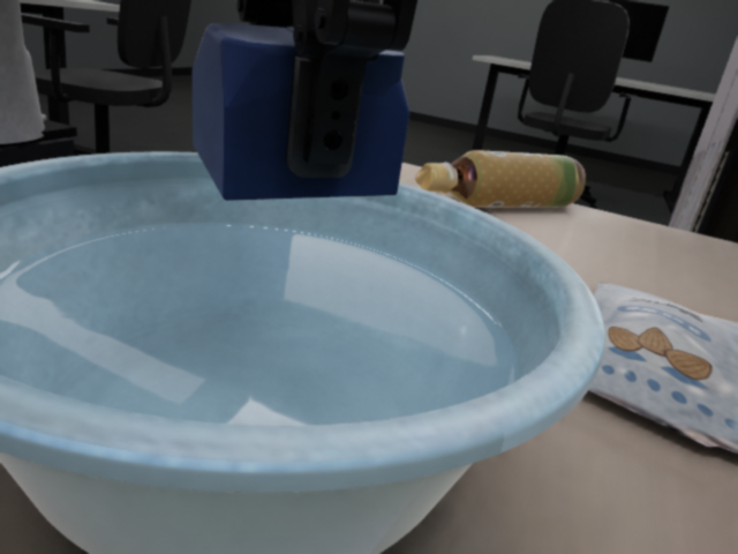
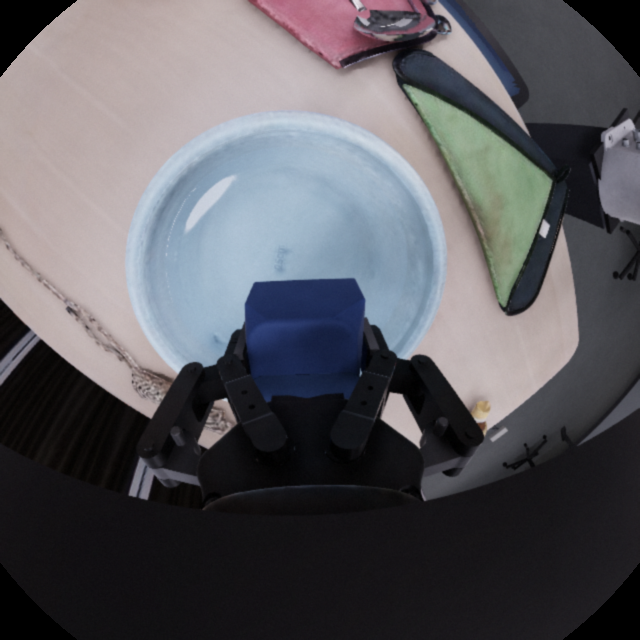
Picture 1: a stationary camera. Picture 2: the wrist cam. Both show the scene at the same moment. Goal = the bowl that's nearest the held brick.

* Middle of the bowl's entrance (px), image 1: (264, 265)
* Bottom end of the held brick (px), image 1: (290, 169)
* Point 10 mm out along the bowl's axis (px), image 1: (266, 242)
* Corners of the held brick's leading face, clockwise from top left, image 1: (192, 145), (337, 146), (398, 196), (223, 201)
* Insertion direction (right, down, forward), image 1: [-0.15, 0.91, 0.40]
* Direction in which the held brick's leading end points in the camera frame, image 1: [-0.13, 0.88, 0.46]
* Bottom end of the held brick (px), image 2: (306, 325)
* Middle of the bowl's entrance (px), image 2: (286, 288)
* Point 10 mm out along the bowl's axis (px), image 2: (286, 294)
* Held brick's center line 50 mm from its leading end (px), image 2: (307, 372)
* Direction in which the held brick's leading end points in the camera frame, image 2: [-0.06, -0.48, 0.87]
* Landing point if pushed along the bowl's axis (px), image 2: (303, 300)
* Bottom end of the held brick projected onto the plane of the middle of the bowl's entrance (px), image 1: (282, 252)
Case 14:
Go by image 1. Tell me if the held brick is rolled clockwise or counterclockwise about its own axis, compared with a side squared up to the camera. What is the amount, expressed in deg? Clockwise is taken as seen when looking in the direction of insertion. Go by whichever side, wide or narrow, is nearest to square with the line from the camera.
Counterclockwise, 18 deg
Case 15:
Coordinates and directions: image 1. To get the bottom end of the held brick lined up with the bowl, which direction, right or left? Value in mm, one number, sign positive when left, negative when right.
6.7
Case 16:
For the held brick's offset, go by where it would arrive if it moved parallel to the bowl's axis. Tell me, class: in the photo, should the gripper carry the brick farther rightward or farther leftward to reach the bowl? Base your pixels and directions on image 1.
It should carry it farther leftward.
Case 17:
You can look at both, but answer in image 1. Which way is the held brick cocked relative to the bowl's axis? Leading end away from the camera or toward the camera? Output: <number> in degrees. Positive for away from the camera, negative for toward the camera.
4
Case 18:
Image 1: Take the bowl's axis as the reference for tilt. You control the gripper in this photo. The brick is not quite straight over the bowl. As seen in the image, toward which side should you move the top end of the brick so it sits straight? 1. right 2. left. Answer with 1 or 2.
1
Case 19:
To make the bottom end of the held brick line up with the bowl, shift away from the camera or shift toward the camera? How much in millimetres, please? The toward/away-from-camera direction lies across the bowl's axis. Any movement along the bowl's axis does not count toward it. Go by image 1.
Toward, 15.2 mm
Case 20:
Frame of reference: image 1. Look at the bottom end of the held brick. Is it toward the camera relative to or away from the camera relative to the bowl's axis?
Away
